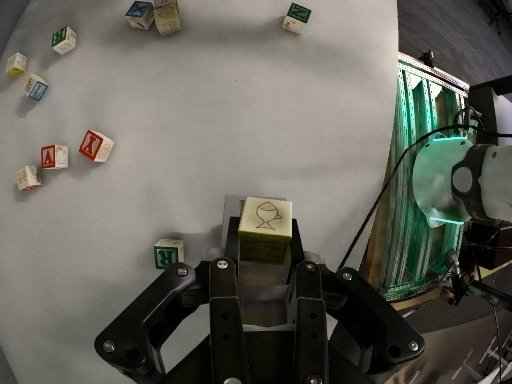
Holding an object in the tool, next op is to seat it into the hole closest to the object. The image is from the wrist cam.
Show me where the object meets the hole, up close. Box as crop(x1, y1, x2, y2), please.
crop(210, 190, 330, 310)
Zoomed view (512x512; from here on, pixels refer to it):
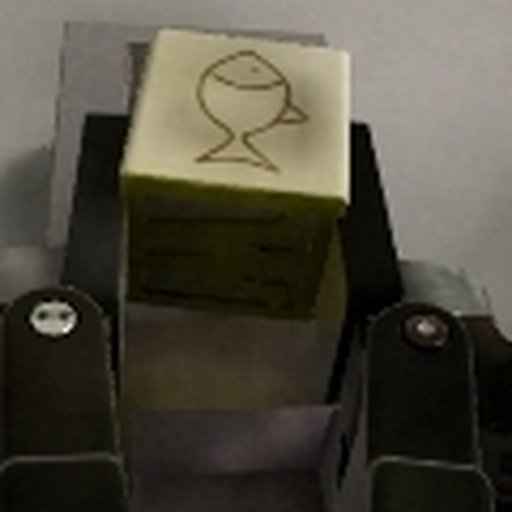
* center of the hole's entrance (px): (219, 252)
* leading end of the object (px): (225, 238)
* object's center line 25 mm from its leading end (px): (242, 129)
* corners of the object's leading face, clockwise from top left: (147, 156), (320, 179), (314, 329), (116, 303)
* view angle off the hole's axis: 45.6 deg
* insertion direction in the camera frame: [-0.09, 0.86, 0.51]
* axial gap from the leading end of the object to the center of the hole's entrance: 11.8 mm
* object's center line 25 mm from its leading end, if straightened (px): (244, 113)
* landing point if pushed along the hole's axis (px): (217, 288)
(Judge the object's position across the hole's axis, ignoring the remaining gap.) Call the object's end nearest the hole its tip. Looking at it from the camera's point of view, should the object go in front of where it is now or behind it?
behind
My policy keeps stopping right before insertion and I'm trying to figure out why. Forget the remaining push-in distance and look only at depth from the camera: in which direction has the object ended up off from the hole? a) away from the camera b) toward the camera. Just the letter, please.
b
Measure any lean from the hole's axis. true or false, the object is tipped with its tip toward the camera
false
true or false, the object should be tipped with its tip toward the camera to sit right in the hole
true
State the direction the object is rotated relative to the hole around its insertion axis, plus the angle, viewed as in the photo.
clockwise, 9.3°
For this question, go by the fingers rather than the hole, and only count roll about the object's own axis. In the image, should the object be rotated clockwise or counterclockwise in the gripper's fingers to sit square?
counterclockwise
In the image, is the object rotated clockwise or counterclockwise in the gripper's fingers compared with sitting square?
clockwise
